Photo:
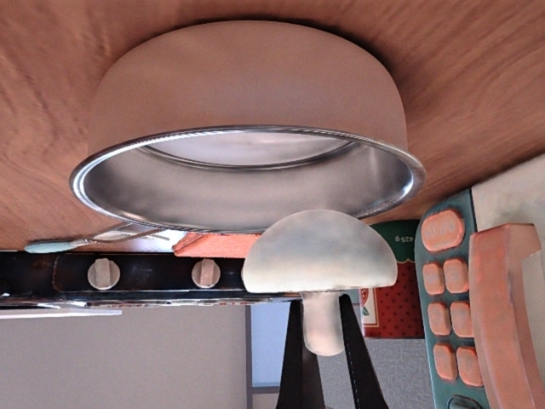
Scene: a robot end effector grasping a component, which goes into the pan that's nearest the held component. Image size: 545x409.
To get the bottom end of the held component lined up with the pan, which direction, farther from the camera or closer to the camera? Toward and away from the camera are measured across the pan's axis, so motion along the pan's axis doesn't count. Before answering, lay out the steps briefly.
Leading end at (314, 210), pan at (251, 201)
Gap along the axis ≈ 2.3 mm
Pushed straight in, it lands at (313, 202)
Its miss has a component of 4.1 px farther from the camera
Scale that way ≈ 0.88 px/mm
Offset = 4.1 / 0.88 = 4.7 mm
Final answer: Closer

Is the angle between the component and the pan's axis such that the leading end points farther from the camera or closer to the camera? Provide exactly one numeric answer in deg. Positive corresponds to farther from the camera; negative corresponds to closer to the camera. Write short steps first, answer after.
If it were straight, the component would be seen about 76° from end-on
It's seen about 81° from end-on
Its rear end leans 81 - 76 = 5° farther from the camera, so its leading end points closer to the camera
Final answer: -5

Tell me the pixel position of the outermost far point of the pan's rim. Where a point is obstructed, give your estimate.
(261, 232)

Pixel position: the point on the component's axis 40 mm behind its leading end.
(323, 345)

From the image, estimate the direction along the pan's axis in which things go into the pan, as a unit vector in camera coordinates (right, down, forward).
[-0.03, -0.96, 0.27]

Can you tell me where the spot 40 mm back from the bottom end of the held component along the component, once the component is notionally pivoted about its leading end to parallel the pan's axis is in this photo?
(322, 346)
